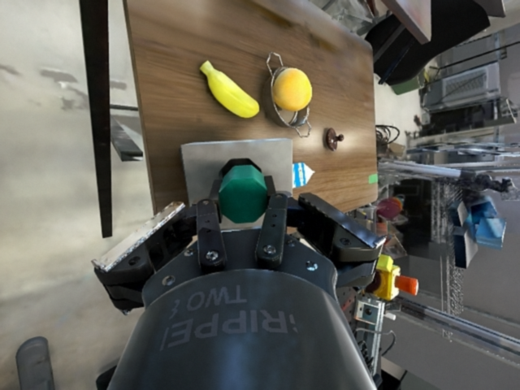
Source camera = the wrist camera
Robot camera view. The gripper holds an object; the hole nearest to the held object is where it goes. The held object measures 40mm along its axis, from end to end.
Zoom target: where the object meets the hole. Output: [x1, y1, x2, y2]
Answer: [200, 130, 300, 230]
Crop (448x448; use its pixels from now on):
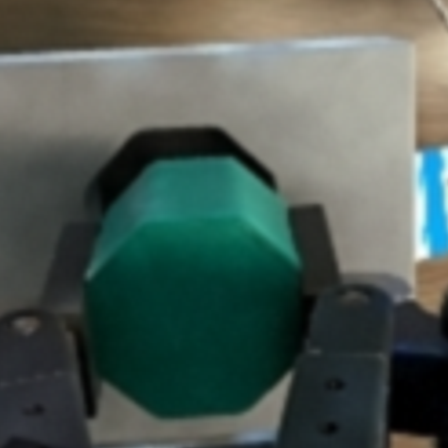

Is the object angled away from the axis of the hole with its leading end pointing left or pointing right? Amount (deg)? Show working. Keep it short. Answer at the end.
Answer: Leading end at [197, 244]
30 mm back along its center line: [197, 302]
If it were straight, that would be at [193, 284]
The difference has a component of 3.2 px right
At about 5.61 px/mm, that's 3.2 / 5.61 = 0.6 mm
Its back end leans asin(0.6 / 30) = 1° that way, so its leading end points left
Final answer: 1° left

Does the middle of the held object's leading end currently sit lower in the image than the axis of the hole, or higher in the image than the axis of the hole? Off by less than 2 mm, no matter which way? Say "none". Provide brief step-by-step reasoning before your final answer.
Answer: Leading end at [197, 244], hole at [182, 222]
Gap along the axis ≈ 3.8 mm
Pushed straight in, it lands at [198, 240]
Its miss has a component of 18.3 px toward the bottom of the picture
Scale that way ≈ 4.63 px/mm
Offset = 18.3 / 4.63 = 4.0 mm
Final answer: lower

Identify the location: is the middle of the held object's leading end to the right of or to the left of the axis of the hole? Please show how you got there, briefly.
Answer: Leading end at [197, 244], hole at [182, 222]
Gap along the axis ≈ 3.8 mm
Pushed straight in, it lands at [198, 240]
Its miss has a component of 15.0 px right
Scale that way ≈ 4.75 px/mm
Offset = 15.0 / 4.75 = 3.2 mm
Final answer: right

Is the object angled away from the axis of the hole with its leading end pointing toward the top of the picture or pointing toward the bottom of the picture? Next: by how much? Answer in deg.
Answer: 6° up
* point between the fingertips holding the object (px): [196, 257]
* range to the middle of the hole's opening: 20.3 cm
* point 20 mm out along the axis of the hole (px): [178, 244]
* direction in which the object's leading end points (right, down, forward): [-0.06, -0.39, 0.92]
